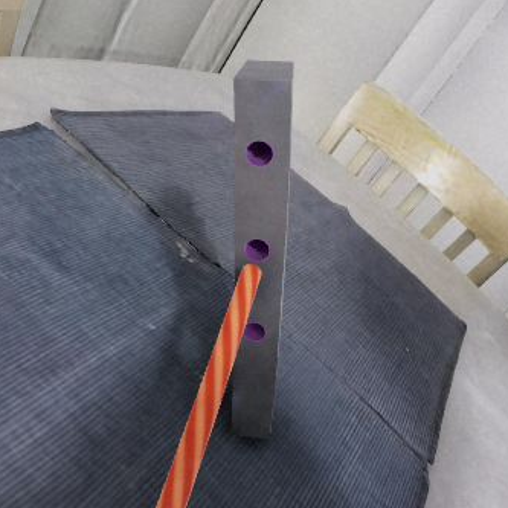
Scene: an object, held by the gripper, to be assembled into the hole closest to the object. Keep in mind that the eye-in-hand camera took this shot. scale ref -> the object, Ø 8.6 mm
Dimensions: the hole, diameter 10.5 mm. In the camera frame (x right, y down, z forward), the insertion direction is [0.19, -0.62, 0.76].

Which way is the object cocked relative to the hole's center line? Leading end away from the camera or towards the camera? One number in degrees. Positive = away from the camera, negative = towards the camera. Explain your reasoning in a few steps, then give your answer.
If it were straight, the object would be seen about 30° from end-on
It's seen about 42° from end-on
Its back end leans 42 - 30 = 12° away from the camera, so its leading end points towards the camera
Answer: -12
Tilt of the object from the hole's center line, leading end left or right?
right
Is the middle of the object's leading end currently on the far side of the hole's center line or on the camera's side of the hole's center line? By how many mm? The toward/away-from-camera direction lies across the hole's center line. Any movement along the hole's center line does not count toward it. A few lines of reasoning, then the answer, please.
Leading end at [251, 271], hole at [257, 250]
Gap along the axis ≈ 7.4 mm
Pushed straight in, it lands at [253, 263]
Its miss has a component of 13.4 px away from the camera
Scale that way ≈ 2.01 px/mm
Offset = 13.4 / 2.01 = 6.7 mm
Answer: far side, 6.7 mm
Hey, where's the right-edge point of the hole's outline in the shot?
[269, 252]
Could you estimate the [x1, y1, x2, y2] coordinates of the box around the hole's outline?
[245, 239, 269, 260]
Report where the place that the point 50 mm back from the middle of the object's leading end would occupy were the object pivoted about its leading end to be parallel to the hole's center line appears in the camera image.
[238, 341]
